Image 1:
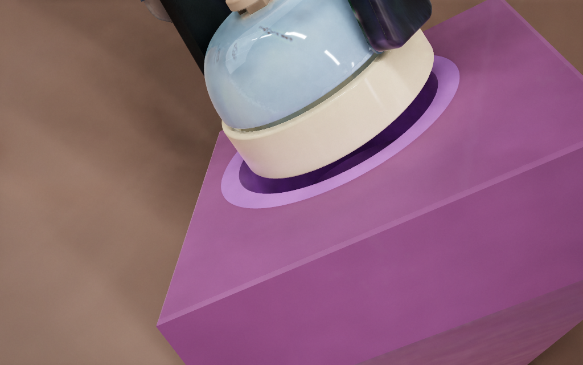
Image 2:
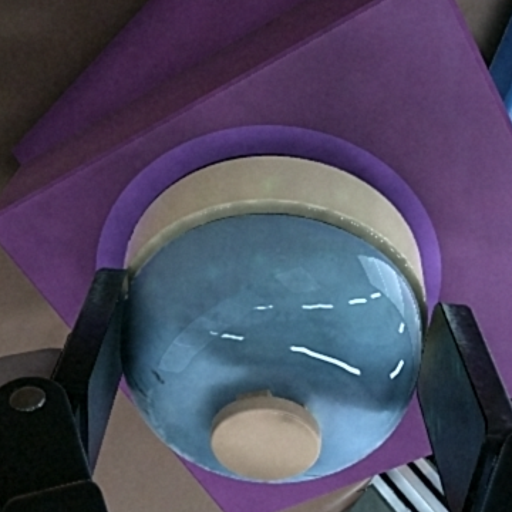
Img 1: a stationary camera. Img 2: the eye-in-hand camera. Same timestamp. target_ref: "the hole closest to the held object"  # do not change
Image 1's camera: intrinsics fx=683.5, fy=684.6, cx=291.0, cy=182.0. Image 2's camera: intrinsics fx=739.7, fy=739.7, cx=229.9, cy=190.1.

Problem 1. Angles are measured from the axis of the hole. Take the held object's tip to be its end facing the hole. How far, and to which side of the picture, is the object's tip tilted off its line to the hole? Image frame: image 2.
1.7° to the right

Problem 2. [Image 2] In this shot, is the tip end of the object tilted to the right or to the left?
It's tilted to the right.

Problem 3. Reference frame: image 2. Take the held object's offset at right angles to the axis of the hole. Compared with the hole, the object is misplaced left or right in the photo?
Right

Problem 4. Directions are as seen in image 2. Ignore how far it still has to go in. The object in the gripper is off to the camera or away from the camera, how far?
To the camera, 4.4 mm.

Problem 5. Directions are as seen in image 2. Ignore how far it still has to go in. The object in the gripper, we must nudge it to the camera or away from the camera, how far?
Away from the camera, 4.4 mm.

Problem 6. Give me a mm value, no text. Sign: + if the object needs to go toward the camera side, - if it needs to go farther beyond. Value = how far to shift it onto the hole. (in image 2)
-4.4

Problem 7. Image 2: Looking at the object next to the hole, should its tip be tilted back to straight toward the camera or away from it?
Its tip should be tilted back away from the camera.

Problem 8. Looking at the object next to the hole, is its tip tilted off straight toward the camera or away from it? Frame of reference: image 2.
Its tip is tilted off toward the camera.

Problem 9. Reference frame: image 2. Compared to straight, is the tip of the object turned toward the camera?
Yes
